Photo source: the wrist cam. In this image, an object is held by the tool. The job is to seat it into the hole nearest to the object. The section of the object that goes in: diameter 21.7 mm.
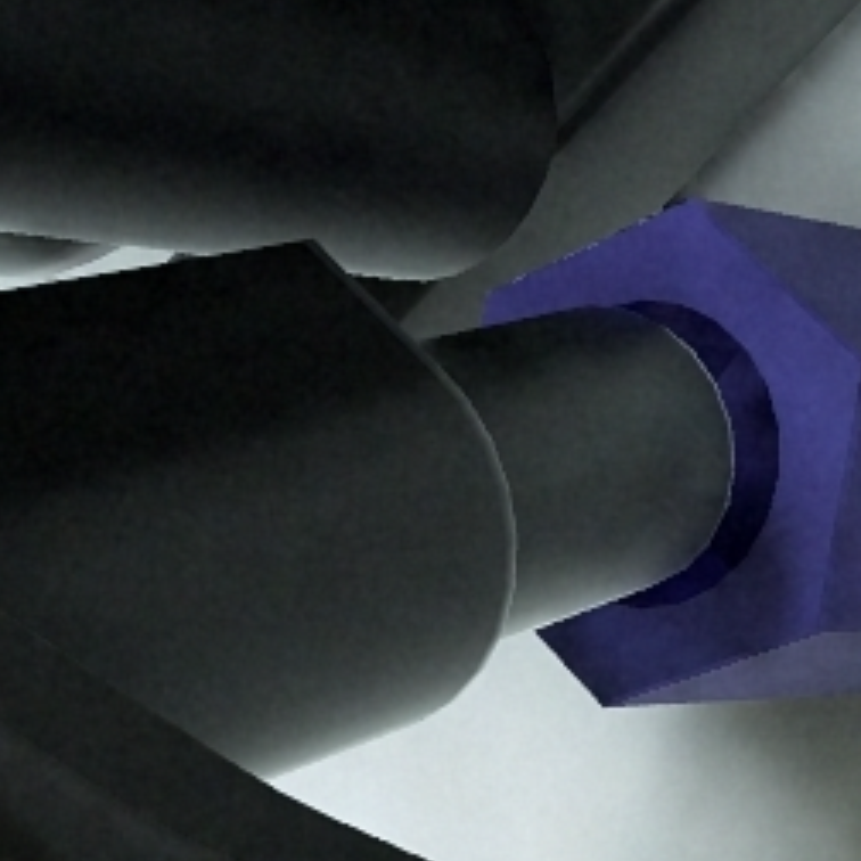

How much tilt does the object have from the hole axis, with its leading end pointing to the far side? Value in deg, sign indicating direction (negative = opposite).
+1
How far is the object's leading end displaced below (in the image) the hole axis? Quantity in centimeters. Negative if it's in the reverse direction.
0.0
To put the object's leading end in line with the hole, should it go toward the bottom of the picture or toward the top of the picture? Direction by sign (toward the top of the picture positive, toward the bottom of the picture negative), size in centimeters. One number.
0.0
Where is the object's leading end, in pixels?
x=613, y=445
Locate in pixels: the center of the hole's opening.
x=643, y=453
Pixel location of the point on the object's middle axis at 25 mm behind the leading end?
x=418, y=501
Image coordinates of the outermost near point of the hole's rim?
x=780, y=462
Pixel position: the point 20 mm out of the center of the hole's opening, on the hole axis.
x=490, y=444
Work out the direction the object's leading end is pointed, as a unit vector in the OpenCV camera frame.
[0.66, -0.13, 0.74]
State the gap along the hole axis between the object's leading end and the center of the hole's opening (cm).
0.5
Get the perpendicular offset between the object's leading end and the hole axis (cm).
0.1
